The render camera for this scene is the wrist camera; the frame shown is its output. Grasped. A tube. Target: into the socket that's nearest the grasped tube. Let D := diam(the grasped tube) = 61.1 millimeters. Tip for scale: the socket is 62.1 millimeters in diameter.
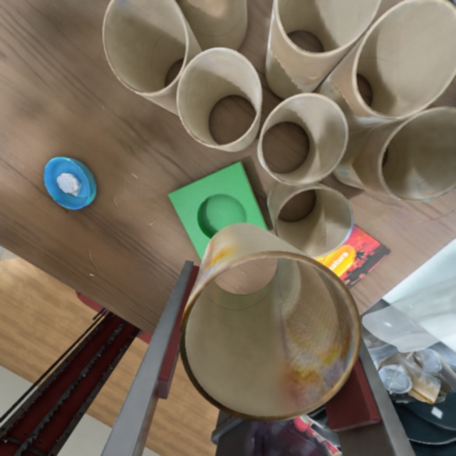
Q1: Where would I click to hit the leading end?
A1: (242, 260)

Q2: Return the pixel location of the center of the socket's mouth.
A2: (221, 218)

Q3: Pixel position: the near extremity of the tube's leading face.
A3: (253, 224)

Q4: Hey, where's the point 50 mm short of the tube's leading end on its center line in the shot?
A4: (251, 285)

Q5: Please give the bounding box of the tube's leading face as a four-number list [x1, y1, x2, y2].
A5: [204, 223, 280, 296]

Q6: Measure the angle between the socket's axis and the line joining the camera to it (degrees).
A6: 19°

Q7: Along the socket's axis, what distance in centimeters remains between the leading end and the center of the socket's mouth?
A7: Hard to tell at this size: about 8.60 to 11.20 cm. A closer look would settle it.

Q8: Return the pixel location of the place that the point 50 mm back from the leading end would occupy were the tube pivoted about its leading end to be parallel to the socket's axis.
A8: (237, 302)

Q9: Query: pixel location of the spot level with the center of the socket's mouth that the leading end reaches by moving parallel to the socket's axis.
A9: (246, 225)

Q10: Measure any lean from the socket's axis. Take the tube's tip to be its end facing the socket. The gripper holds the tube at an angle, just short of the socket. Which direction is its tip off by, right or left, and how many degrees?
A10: Left, 5 degrees

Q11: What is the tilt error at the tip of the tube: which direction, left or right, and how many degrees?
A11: Left, 5°

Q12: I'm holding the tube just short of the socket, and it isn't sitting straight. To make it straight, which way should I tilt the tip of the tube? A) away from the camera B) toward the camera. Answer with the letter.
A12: B

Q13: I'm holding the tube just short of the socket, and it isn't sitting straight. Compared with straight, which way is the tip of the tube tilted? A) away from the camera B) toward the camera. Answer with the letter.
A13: A

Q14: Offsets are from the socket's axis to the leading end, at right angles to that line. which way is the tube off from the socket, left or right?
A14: right
